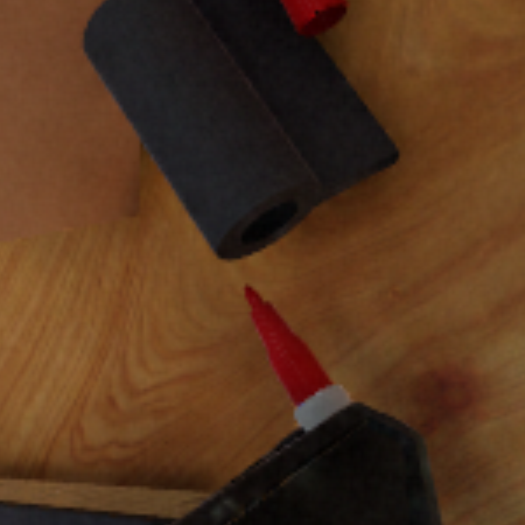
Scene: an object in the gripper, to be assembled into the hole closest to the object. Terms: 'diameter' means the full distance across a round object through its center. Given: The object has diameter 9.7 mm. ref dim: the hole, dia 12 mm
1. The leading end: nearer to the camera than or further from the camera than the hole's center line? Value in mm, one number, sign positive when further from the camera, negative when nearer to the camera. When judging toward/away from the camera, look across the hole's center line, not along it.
3.9
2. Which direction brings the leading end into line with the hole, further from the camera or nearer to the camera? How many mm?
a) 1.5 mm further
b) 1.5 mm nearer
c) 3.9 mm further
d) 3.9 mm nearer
d
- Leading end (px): (246, 286)
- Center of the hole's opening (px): (269, 223)
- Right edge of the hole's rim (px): (298, 203)
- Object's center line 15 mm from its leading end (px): (289, 355)
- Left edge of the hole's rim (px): (241, 242)
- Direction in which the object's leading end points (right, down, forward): [-0.50, -0.82, 0.27]
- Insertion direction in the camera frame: [-0.52, -0.82, 0.24]
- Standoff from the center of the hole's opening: 6.1 mm
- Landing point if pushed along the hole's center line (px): (228, 259)
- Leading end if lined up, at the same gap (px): (288, 250)
